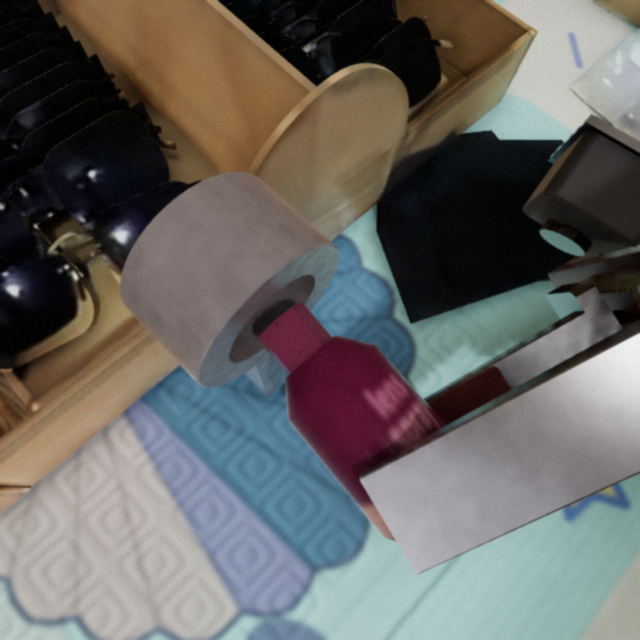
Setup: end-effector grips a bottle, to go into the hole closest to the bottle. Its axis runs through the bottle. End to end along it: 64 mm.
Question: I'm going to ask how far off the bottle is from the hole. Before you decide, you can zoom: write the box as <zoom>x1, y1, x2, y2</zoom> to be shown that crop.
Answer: <zoom>130, 240, 450, 560</zoom>
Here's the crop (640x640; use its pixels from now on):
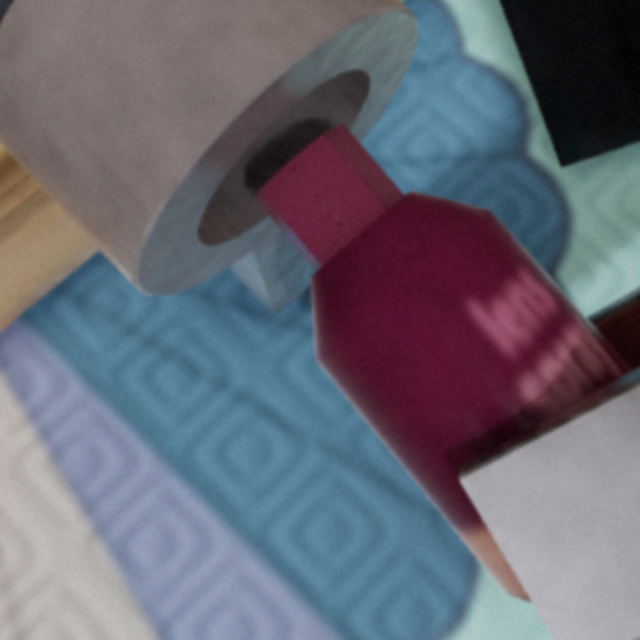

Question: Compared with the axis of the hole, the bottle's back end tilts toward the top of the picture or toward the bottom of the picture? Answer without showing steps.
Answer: Down

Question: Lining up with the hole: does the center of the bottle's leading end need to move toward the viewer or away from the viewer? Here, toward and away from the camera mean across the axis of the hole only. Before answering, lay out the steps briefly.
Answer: Leading end at (299, 162), hole at (287, 159)
Gap along the axis ≈ 2.4 mm
Pushed straight in, it lands at (287, 150)
Its miss has a component of 7.0 px toward the viewer
Scale that way ≈ 2.06 px/mm
Offset = 7.0 / 2.06 = 3.4 mm
=> Away

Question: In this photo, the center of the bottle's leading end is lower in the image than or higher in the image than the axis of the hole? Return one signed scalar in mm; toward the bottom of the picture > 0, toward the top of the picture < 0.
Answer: -0.9

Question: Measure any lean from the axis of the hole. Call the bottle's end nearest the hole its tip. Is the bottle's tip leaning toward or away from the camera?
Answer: It's leaning toward the camera.

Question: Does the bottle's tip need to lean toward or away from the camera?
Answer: It needs to lean away from the camera.
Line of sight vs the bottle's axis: 83°
